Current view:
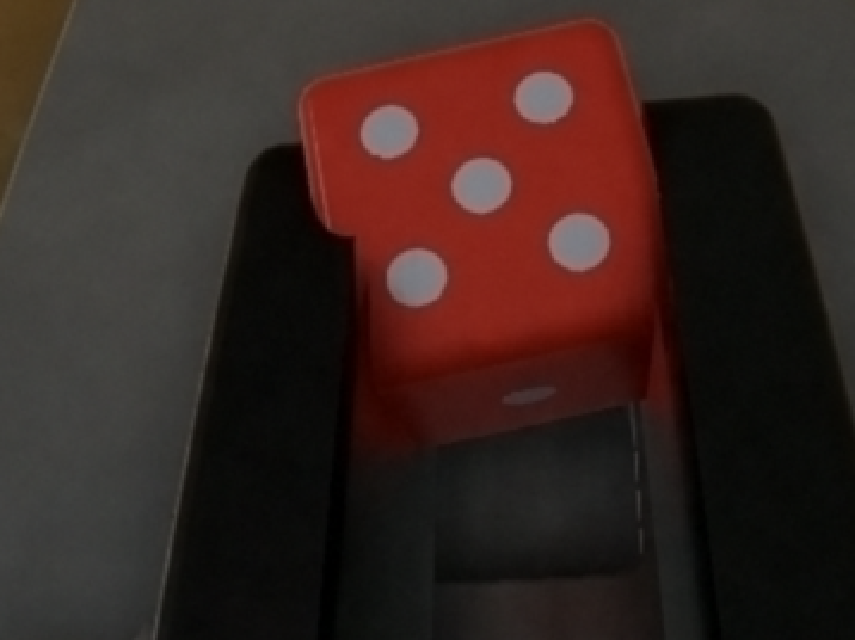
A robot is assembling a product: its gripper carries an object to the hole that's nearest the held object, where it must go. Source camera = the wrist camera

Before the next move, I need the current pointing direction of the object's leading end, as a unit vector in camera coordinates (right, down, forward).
[0.09, 0.37, 0.92]
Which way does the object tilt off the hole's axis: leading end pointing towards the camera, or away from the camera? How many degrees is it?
19.5° away
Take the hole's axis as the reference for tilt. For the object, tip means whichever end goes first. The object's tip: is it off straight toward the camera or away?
Away, by 19.5°.
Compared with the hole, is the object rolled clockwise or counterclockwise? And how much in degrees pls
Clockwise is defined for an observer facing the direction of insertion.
9.6° counterclockwise
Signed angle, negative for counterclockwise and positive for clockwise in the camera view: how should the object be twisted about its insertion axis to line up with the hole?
9.6°
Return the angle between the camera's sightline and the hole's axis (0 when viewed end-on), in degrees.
31.2
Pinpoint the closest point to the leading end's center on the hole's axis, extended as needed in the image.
(464, 302)
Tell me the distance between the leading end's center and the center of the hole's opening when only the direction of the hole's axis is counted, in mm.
16.5
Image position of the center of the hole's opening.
(497, 456)
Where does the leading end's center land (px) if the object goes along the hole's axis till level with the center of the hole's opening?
(535, 451)
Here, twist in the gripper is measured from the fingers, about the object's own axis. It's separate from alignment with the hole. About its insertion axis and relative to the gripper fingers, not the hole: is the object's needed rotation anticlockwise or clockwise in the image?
clockwise
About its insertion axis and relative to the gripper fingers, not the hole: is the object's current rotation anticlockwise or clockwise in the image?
anticlockwise
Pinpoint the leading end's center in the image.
(508, 295)
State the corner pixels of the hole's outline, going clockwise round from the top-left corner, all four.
(370, 352), (627, 335), (644, 573), (353, 586)
